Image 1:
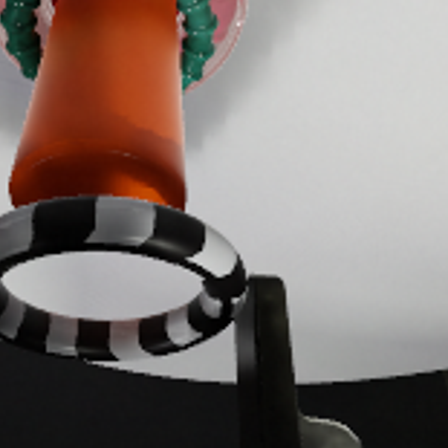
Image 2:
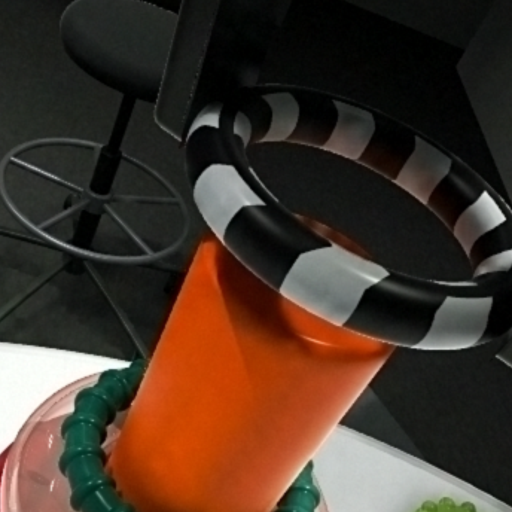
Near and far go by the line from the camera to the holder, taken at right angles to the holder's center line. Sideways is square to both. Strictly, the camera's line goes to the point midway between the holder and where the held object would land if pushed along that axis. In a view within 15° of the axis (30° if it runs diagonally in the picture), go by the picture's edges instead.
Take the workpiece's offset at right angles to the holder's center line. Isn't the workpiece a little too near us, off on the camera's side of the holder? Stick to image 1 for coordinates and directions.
No
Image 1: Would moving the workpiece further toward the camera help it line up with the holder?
Yes
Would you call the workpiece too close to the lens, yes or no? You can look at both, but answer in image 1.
No
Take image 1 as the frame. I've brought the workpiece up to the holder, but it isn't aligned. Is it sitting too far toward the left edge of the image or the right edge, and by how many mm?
The right edge, 3.1 mm
